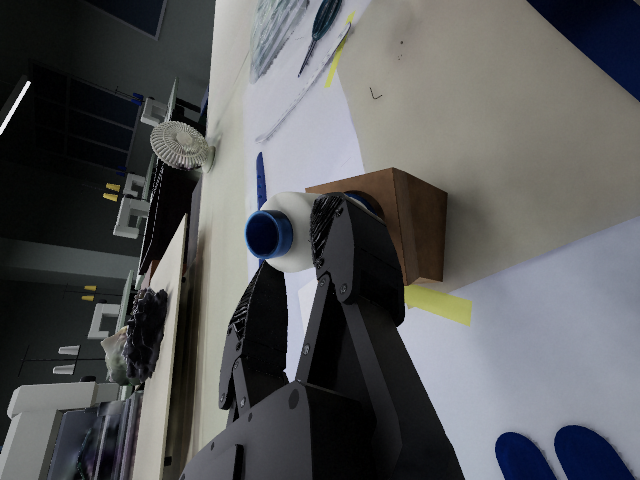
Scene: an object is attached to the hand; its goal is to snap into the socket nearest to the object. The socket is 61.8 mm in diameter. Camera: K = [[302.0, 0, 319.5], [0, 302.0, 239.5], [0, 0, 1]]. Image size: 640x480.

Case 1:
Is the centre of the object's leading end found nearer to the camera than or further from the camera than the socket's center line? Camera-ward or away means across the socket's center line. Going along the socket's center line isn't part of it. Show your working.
Leading end at (348, 226), socket at (352, 225)
Gap along the axis ≈ 2.7 mm
Pushed straight in, it lands at (349, 226)
Its miss has a component of 2.8 px further from the camera
Scale that way ≈ 1.01 px/mm
Offset = 2.8 / 1.01 = 2.8 mm
Answer: Further
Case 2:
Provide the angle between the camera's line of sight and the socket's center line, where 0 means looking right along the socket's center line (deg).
26
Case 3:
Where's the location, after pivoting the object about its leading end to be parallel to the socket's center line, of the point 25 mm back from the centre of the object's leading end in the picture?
(334, 227)
